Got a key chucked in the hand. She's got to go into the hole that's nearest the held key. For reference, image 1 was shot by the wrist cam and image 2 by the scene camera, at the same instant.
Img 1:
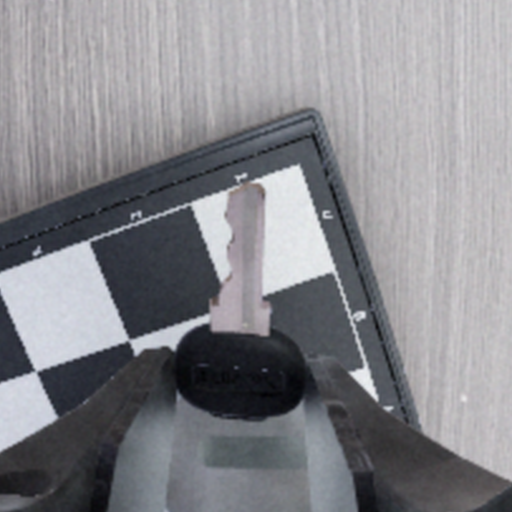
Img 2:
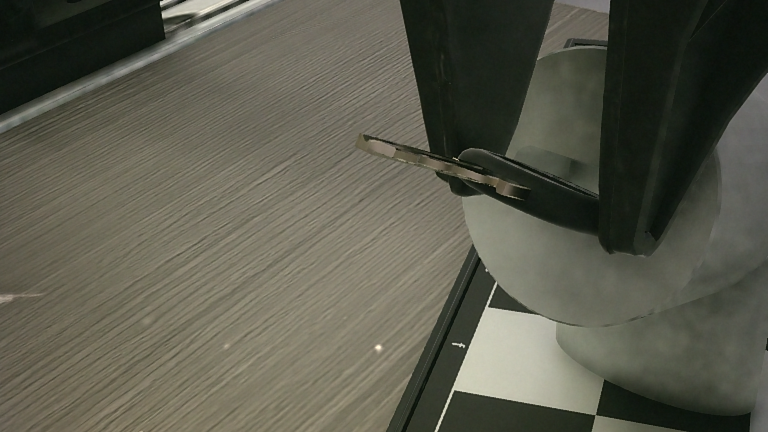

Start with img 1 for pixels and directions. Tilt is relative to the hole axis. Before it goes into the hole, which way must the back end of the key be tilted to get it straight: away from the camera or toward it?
The back end must be tilted 9° away from the camera.
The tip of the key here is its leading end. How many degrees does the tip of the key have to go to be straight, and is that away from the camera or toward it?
9°, toward the camera
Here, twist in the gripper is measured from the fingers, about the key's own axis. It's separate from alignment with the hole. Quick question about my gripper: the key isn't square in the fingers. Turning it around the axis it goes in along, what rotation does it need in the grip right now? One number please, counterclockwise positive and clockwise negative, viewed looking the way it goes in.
5°
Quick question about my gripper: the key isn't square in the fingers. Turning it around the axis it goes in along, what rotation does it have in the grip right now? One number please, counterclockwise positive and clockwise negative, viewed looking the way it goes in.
-5°
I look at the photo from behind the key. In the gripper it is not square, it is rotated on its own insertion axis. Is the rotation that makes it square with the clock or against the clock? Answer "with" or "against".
against
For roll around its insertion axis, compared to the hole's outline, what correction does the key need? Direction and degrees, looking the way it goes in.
Counterclockwise 5°
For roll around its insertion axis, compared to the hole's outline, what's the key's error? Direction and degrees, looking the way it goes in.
Clockwise 5°
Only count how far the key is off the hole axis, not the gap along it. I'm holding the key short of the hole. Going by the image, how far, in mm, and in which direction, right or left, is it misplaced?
5.8 mm, left
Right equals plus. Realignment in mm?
5.8 mm
